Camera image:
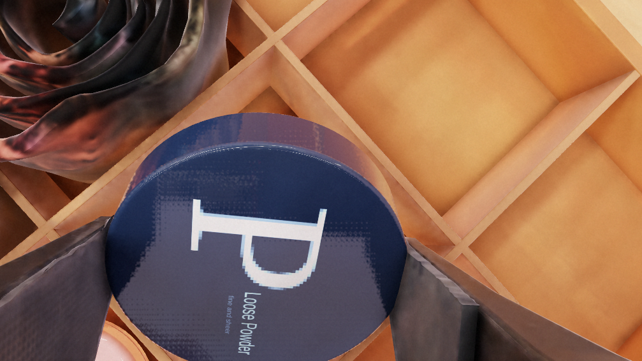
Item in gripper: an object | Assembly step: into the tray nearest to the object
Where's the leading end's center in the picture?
[261, 236]
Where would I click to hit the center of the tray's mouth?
[263, 237]
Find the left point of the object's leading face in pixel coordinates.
[122, 232]
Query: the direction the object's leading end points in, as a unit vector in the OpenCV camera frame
[-0.05, -0.52, 0.85]
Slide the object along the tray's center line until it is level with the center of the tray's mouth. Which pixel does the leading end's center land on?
[260, 236]
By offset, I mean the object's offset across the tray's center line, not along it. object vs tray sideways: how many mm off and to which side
0.7 mm, left
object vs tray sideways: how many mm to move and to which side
0.7 mm, right
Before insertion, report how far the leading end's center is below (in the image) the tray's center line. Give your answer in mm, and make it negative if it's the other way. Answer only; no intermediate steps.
-0.3
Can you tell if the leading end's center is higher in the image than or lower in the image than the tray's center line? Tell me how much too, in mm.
0.3 mm higher
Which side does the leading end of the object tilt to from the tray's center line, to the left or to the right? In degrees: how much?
2 degrees right
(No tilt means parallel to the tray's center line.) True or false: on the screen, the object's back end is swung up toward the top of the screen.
False
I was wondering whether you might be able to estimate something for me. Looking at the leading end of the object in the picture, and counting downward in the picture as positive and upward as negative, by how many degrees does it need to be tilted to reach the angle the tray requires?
+38°
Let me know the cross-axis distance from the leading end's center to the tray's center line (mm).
0.8
